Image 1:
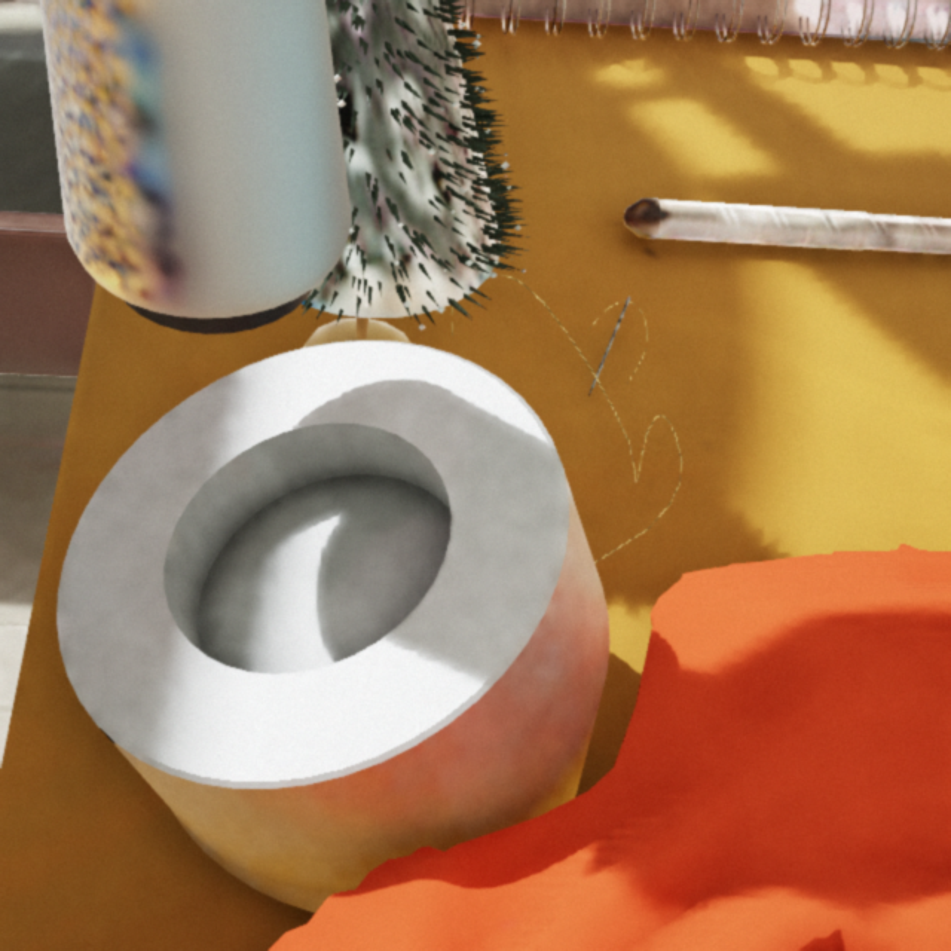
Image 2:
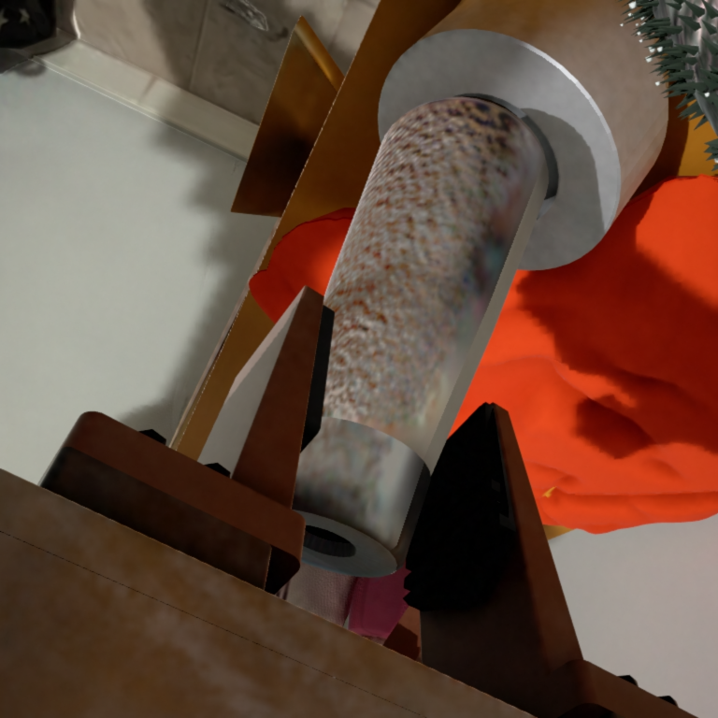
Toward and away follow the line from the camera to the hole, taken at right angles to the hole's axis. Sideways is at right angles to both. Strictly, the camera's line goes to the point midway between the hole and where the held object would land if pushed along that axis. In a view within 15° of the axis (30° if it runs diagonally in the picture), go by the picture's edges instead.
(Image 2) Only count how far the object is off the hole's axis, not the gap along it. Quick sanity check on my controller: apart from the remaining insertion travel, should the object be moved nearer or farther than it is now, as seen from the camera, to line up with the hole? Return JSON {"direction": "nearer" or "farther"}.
{"direction": "farther"}
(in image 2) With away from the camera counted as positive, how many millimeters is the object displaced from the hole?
-30.9 mm
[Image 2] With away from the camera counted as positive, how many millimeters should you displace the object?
30.9 mm
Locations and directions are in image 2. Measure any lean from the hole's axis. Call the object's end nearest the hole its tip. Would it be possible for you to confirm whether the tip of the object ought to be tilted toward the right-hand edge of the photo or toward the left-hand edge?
It ought to be tilted toward the right-hand edge.
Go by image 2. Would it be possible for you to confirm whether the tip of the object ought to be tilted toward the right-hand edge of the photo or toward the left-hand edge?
It ought to be tilted toward the right-hand edge.
